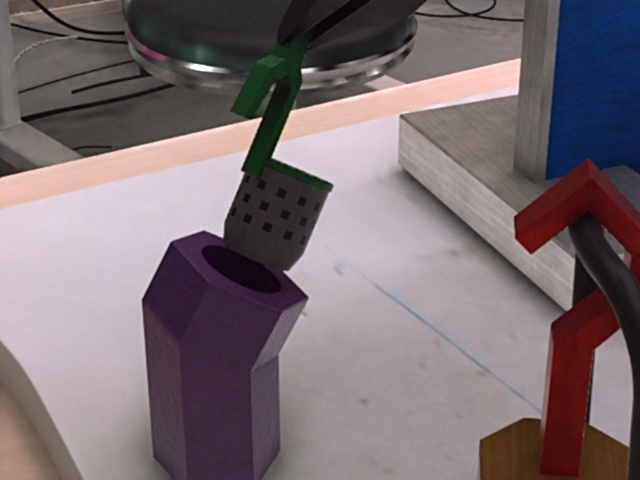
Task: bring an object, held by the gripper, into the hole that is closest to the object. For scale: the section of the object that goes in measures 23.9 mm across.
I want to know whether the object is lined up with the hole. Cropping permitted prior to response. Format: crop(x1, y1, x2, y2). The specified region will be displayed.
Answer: crop(50, 0, 420, 370)
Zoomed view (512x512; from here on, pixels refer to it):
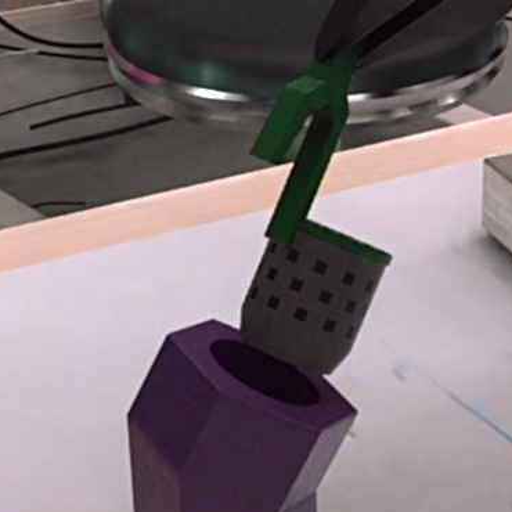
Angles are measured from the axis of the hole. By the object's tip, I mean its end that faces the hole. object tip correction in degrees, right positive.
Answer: -5
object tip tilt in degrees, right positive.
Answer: 5
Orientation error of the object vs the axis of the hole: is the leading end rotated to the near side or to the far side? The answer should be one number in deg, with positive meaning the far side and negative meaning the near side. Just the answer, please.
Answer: -13
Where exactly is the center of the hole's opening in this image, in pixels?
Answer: (265, 372)
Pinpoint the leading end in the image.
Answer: (284, 356)
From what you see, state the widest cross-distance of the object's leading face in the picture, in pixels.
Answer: 103
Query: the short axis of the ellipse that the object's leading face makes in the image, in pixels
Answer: 9
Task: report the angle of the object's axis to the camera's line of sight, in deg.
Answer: 85
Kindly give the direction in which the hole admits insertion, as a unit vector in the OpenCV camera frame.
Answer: [-0.45, 0.84, 0.29]
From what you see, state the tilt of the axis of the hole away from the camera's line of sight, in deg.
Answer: 71
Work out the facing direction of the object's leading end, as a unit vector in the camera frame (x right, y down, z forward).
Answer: [-0.38, 0.92, 0.06]
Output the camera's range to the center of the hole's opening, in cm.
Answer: 38.0 cm
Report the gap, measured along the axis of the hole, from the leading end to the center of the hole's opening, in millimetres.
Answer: 4.8
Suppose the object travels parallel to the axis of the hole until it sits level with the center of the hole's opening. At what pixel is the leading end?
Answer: (274, 376)
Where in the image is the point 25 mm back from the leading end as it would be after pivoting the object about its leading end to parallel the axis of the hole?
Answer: (339, 251)
